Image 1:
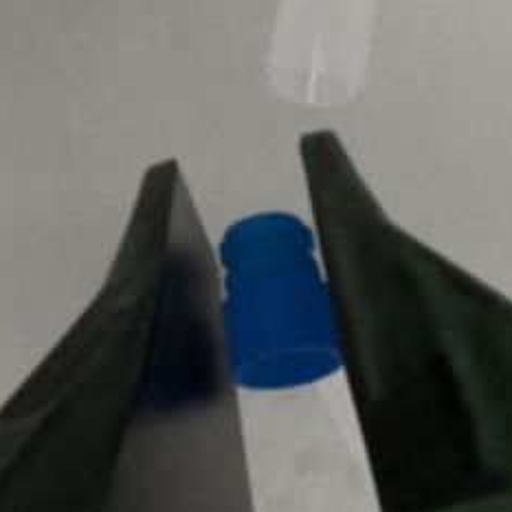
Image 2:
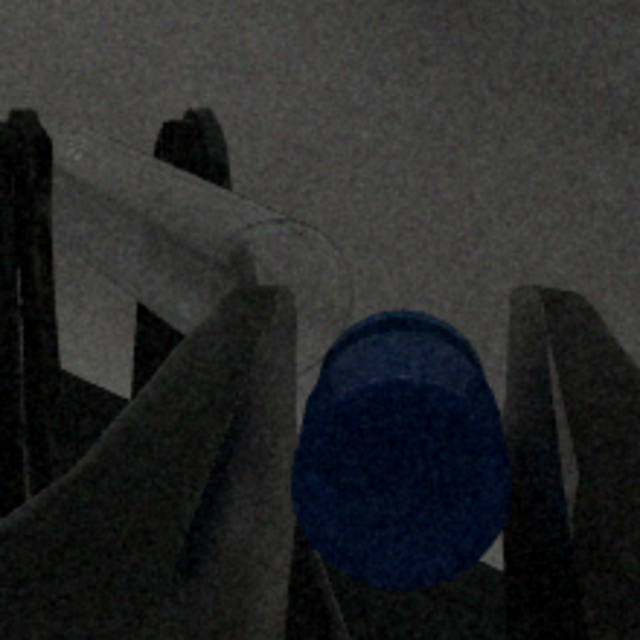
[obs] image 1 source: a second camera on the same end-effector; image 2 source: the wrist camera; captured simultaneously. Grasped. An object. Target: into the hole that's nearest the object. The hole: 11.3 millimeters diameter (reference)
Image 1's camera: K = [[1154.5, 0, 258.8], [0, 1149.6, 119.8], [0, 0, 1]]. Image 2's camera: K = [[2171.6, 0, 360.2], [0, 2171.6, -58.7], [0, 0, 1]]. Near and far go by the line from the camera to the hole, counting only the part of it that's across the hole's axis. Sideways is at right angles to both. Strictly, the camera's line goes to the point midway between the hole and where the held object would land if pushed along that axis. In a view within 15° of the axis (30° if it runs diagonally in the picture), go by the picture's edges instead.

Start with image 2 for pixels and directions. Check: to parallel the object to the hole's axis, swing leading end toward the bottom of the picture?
Yes
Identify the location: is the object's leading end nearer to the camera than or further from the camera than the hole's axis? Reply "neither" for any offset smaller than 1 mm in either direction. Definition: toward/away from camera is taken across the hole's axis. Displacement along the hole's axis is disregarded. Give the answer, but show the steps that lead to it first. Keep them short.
Image 2: leading end at [402, 382], hole at [276, 301]
Image 1: leading end at [263, 231], hole at [313, 88]
Let g be the gap along the axis, d the offset away from image 2's camera, and s the offset downward in image 2
s ≈ 0.5 mm
In image 2 it looks 9.8 mm out along the axis: 0.36 g + 0.93 d = 9.8
In image 1 it looks 17.2 mm out along the axis: 0.94 g - 0.12 d - 0.33 s = 17.2
Solving: g = 18.9 mm, d = 3.2 mm
So: Further
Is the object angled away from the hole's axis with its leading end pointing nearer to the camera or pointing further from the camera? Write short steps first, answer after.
Leading end at [402, 382]
10 mm back along its center line: [401, 441]
If it were straight, that would be at [461, 417]
The difference has a component of 34.4 px nearer to the camera
At about 14.82 px/mm, that's 34.4 / 14.82 = 2.3 mm
Its tail end leans asin(2.3 / 10) = 13° that way, so its leading end points further from the camera
So: Further
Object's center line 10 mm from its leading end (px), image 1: [278, 311]
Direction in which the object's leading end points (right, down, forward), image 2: [0.02, -0.16, 0.99]
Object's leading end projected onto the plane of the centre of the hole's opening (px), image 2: [309, 327]
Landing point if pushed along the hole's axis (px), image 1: [290, 79]
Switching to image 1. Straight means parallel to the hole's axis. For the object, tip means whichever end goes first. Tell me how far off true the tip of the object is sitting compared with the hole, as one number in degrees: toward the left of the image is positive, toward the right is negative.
19°
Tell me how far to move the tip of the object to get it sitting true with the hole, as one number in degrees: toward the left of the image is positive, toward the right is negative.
-19°
